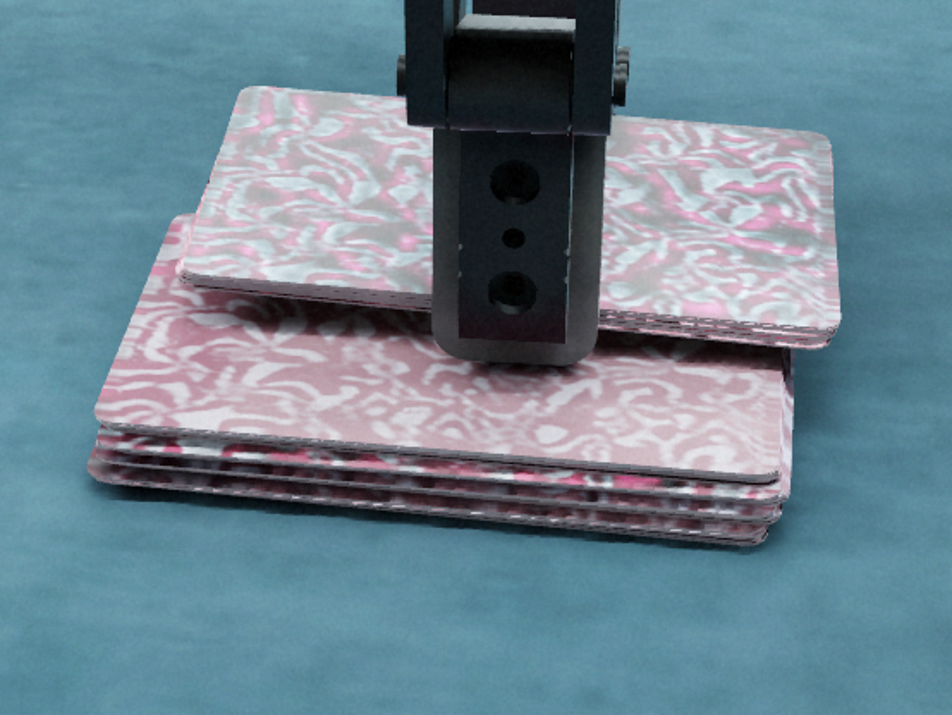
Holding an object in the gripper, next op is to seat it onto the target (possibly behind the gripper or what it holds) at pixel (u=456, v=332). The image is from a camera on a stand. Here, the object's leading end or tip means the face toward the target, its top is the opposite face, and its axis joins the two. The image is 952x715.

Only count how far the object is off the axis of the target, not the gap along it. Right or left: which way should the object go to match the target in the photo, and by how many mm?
Left, 7.9 mm
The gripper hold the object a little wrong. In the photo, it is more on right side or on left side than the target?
Right side
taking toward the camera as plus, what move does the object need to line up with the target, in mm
+24.6 mm
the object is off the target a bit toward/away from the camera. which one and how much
away, 24.6 mm
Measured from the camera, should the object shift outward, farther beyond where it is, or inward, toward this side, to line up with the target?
Inward
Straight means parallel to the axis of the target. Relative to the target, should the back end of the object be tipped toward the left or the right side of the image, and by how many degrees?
Toward the left side, 2 degrees
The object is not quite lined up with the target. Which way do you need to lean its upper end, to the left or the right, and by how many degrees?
To the left, 2°
